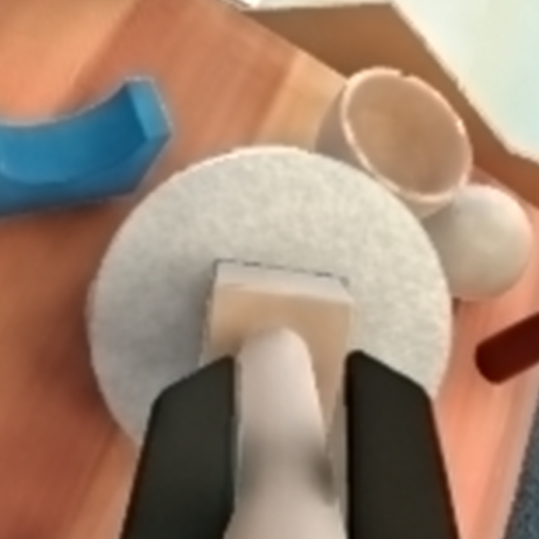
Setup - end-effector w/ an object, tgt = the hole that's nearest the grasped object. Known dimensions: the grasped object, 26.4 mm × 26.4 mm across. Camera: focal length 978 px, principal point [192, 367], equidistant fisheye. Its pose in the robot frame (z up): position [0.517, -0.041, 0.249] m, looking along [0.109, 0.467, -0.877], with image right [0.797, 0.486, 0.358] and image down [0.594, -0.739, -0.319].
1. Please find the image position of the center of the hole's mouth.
[272, 334]
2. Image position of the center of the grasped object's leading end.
[269, 328]
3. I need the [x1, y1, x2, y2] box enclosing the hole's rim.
[195, 257, 349, 408]
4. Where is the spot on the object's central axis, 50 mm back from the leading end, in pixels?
[277, 383]
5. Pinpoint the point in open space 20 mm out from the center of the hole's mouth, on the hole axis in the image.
[275, 354]
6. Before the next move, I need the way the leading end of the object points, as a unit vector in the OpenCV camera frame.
[0.05, -0.23, 0.97]
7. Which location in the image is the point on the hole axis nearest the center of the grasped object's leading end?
[272, 335]
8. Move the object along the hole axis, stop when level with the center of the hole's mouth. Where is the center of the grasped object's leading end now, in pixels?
[269, 326]
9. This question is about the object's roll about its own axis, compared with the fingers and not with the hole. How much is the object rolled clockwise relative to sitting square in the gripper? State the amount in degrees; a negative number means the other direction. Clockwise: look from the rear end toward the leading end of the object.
8
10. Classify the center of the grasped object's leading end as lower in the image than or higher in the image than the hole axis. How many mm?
higher, 1.7 mm
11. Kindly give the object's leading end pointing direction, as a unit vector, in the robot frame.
[0.01, 0.65, -0.76]
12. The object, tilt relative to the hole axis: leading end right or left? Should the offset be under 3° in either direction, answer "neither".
neither
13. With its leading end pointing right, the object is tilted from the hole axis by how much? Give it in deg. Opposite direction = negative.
0
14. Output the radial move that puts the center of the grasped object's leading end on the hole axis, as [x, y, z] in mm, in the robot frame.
[1.5, -0.8, -0.7]
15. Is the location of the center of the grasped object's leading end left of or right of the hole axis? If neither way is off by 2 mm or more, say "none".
none
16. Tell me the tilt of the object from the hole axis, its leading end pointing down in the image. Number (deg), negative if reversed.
1
